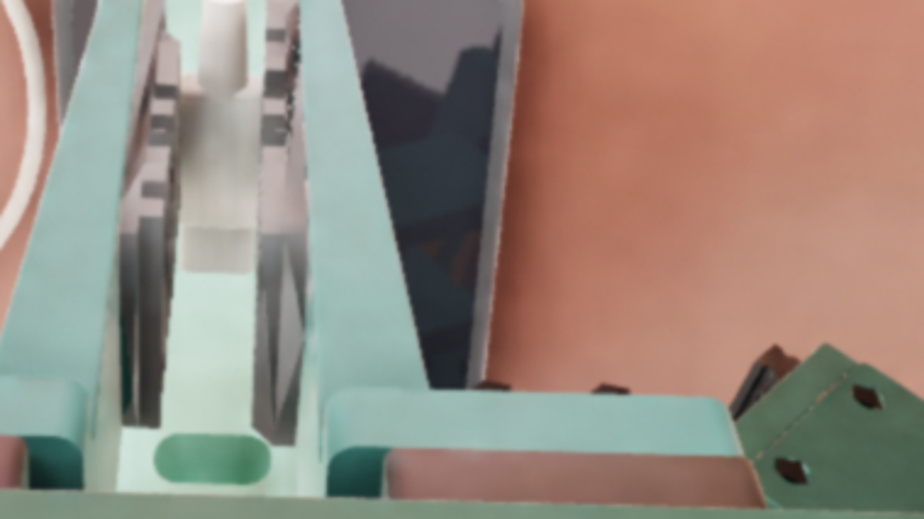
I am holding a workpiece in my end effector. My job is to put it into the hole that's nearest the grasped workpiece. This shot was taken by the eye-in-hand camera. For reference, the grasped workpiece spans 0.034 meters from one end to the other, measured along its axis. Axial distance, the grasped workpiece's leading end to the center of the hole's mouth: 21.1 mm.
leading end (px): x=216, y=268
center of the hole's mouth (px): x=212, y=458
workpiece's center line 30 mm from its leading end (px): x=224, y=30
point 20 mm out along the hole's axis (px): x=212, y=324
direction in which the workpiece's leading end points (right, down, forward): [-0.03, 0.85, 0.53]
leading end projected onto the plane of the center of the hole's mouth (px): x=216, y=409
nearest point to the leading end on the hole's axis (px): x=212, y=316
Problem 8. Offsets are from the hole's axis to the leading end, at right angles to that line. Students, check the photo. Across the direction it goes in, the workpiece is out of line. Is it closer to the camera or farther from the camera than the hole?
Farther
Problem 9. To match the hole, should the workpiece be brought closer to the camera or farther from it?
Closer
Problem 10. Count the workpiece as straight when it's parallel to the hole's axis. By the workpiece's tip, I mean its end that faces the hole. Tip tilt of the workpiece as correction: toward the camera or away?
As correction, the tip should be tilted 3° away from the camera.
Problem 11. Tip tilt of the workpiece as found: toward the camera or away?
As found, the tip is tilted 3° toward the camera.
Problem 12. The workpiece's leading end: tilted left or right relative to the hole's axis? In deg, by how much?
left, 1°
